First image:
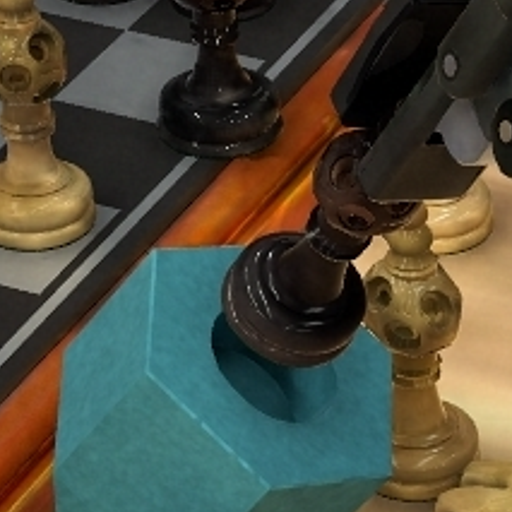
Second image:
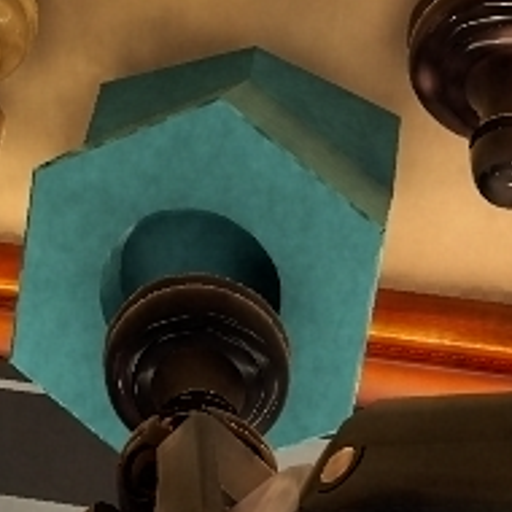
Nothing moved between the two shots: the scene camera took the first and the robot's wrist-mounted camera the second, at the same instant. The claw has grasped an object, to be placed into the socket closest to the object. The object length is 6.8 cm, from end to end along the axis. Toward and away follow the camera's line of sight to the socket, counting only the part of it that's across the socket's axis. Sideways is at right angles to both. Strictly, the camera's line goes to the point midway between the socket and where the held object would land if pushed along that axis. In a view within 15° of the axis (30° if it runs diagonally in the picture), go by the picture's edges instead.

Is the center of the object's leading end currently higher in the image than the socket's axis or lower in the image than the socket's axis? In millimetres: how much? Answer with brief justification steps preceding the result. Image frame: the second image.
Leading end at (196, 357), socket at (189, 298)
Gap along the axis ≈ 15.3 mm
Pushed straight in, it lands at (211, 334)
Its miss has a component of 34.4 px toward the bottom of the picture
Scale that way ≈ 6.05 px/mm
Offset = 34.4 / 6.05 = 5.7 mm
Answer: Lower, 5.7 mm
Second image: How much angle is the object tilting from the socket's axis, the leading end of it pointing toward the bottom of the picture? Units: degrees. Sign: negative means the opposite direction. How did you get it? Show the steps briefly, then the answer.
Leading end at (196, 357)
10 mm back along its center line: (196, 384)
If it were straight, that would be at (185, 374)
The difference has a component of 9.5 px toward the bottom of the picture
At about 6.64 px/mm, that's 9.5 / 6.64 = 1.4 mm
Its rear end leans asin(1.4 / 10) = 8° that way, so its leading end points toward the top of the picture
Answer: -8
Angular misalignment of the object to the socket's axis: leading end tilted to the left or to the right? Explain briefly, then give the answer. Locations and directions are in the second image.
Leading end at (196, 357)
10 mm back along its center line: (196, 384)
If it were straight, that would be at (185, 374)
The difference has a component of 11.1 px to the right
At about 6.81 px/mm, that's 11.1 / 6.81 = 1.6 mm
Its rear end leans asin(1.6 / 10) = 9° that way, so its leading end points to the left
Answer: Left
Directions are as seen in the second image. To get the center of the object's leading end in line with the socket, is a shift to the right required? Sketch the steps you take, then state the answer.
Leading end at (196, 357), socket at (189, 298)
Gap along the axis ≈ 15.3 mm
Pushed straight in, it lands at (211, 334)
Its miss has a component of 22.9 px to the right
Scale that way ≈ 6.16 px/mm
Offset = 22.9 / 6.16 = 3.7 mm
Answer: No
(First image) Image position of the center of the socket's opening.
(274, 361)
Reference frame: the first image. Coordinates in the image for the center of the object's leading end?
(287, 309)
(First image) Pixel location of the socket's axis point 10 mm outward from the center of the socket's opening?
(301, 333)
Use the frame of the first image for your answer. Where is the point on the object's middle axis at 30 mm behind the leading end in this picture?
(343, 221)
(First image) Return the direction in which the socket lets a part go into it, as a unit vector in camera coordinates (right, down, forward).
[-0.57, 0.57, 0.59]
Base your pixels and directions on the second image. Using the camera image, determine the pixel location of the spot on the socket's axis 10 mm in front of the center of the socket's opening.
(178, 312)
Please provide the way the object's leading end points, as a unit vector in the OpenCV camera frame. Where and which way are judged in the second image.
[0.07, -0.34, 0.94]
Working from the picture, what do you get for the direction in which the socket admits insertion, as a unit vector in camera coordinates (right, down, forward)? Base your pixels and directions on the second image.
[0.23, -0.19, 0.95]
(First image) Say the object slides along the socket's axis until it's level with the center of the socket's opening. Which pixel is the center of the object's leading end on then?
(245, 353)
